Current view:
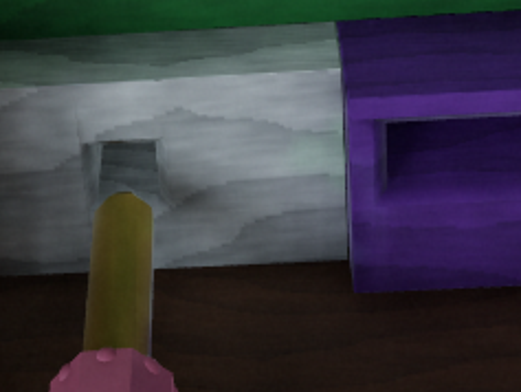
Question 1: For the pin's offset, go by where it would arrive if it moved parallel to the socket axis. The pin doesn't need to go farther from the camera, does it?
Yes, it does.
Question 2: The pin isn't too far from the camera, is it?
No, it isn't.
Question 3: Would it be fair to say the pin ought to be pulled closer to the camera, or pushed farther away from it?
pushed
